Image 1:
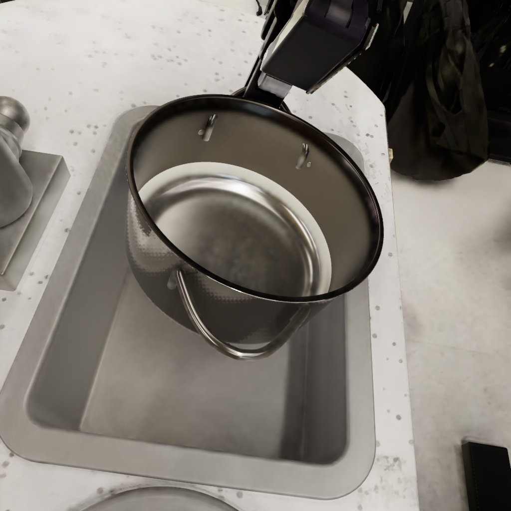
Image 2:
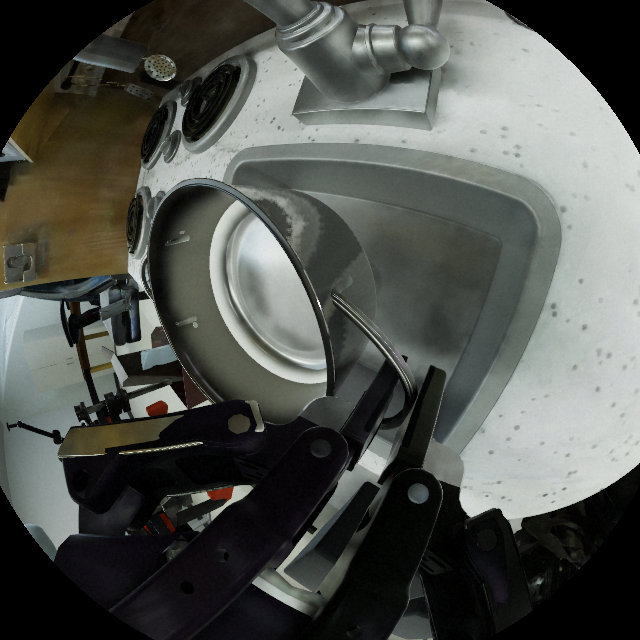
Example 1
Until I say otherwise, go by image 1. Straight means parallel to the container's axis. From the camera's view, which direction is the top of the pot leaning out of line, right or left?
Right

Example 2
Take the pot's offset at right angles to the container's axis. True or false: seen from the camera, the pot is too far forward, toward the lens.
True

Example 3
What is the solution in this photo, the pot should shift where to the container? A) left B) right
A

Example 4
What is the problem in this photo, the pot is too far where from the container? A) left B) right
B

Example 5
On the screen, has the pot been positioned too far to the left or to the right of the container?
It has been positioned too far to the right.

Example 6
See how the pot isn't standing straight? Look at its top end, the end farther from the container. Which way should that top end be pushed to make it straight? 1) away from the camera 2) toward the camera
2

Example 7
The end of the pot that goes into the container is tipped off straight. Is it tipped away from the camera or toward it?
toward
